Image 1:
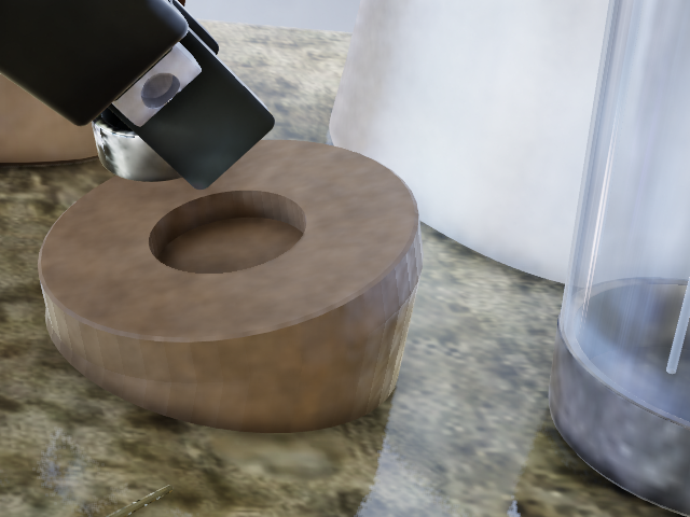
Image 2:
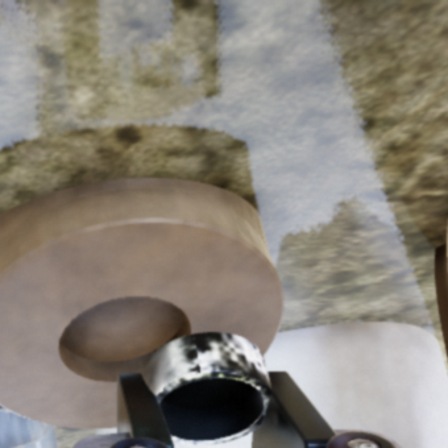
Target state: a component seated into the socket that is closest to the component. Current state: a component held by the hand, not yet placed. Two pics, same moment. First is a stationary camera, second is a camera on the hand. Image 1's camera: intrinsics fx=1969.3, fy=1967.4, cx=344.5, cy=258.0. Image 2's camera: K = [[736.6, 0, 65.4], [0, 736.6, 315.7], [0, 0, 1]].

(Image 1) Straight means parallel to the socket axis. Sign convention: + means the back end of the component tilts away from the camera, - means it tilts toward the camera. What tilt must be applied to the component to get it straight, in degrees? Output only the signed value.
+6
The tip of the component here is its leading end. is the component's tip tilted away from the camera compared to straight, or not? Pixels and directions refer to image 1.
yes
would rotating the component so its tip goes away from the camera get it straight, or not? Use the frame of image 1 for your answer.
no
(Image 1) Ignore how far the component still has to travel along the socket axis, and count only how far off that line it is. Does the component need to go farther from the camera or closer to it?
Closer to the camera, by 13.1 mm.
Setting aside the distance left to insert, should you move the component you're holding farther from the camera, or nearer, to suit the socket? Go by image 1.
Nearer
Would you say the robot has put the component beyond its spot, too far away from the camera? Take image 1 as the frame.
Yes
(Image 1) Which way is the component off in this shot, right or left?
It's off to the left.
